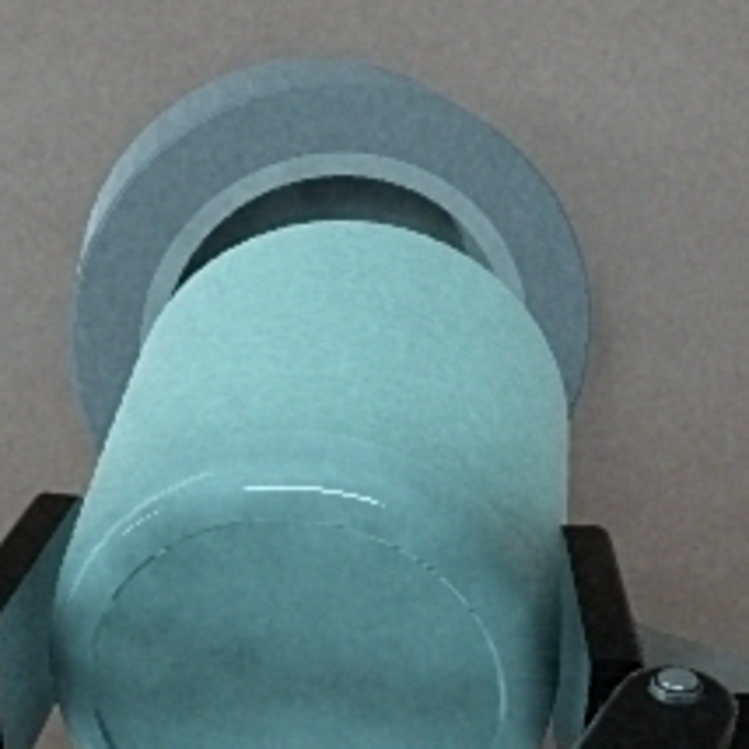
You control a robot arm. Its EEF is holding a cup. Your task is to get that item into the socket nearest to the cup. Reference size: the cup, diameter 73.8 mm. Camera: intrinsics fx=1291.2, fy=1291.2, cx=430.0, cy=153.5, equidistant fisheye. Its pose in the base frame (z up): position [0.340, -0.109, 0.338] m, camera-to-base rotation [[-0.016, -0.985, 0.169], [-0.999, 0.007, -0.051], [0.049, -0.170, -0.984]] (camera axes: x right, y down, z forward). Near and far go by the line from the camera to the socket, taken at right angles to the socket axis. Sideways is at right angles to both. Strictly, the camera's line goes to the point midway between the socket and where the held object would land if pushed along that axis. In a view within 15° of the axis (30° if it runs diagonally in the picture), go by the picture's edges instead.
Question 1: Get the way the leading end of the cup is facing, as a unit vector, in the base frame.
[0.33, -0.06, -0.94]
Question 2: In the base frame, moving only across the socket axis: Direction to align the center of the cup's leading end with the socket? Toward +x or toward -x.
-x
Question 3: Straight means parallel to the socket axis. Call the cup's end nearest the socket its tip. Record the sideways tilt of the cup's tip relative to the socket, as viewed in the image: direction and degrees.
Right, 12°
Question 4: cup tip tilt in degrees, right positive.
12
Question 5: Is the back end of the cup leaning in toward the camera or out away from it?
toward
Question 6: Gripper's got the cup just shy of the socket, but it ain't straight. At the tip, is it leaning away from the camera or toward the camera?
Away
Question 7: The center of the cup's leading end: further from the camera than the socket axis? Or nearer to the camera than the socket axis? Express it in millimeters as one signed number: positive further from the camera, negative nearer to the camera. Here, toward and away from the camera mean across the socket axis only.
-7.6
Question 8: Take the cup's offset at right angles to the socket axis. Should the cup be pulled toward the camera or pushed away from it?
pushed
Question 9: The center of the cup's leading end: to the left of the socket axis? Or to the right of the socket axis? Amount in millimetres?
5.0 mm left
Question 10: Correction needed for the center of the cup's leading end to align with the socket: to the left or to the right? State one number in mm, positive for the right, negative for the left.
5.0
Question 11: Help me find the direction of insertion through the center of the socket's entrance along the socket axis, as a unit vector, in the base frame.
[0.34, 0.16, -0.93]
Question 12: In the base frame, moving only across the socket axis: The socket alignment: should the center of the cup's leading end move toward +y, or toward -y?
-y
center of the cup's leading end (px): (347, 435)
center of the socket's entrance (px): (337, 345)
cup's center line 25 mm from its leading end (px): (334, 497)
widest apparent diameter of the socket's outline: 346 px
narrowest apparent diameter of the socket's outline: 323 px
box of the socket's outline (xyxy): [163, 175, 506, 502]
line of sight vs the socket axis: 20°
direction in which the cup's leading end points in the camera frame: [0.01, -0.17, 0.99]
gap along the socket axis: 61.6 mm
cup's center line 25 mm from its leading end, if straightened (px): (372, 498)
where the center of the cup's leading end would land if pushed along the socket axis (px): (303, 323)
